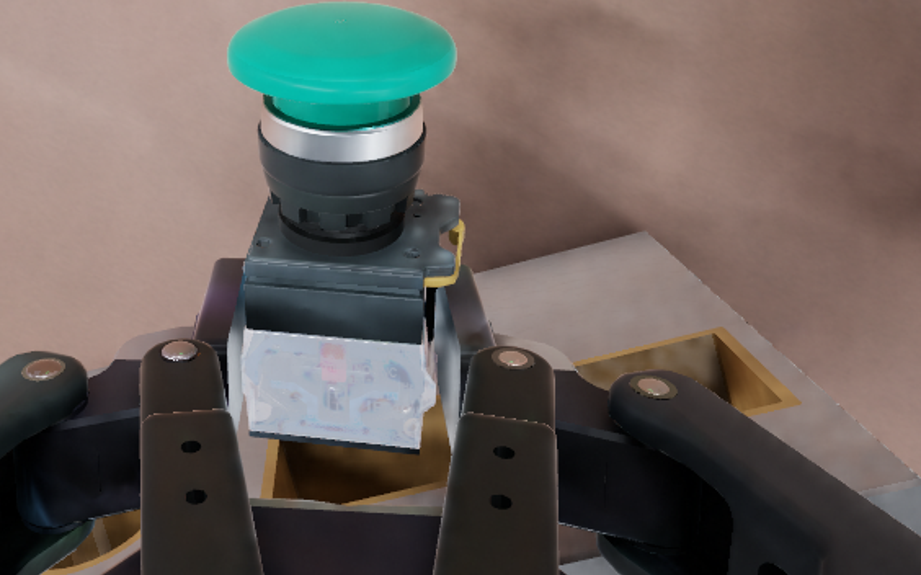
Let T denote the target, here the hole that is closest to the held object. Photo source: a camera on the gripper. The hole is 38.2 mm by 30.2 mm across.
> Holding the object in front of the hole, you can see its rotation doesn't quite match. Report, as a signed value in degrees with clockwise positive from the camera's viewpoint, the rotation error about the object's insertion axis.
+9 degrees
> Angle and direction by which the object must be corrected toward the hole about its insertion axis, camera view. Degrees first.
9° counterclockwise
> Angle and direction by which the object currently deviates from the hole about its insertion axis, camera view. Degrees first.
9° clockwise
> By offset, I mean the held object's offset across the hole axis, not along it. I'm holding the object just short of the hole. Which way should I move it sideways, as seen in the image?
Right.
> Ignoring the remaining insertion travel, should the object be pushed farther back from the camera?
Yes.
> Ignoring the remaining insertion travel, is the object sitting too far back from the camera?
No.
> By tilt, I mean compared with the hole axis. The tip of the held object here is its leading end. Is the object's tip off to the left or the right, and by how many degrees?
The left, 13°
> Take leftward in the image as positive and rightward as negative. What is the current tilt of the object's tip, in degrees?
13°
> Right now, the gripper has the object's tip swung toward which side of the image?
Left
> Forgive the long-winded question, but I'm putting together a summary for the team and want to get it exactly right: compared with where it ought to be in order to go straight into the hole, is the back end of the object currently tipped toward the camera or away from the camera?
Toward
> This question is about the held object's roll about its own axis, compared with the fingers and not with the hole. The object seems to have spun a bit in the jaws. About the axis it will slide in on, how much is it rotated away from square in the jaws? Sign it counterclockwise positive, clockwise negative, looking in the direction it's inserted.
-7°
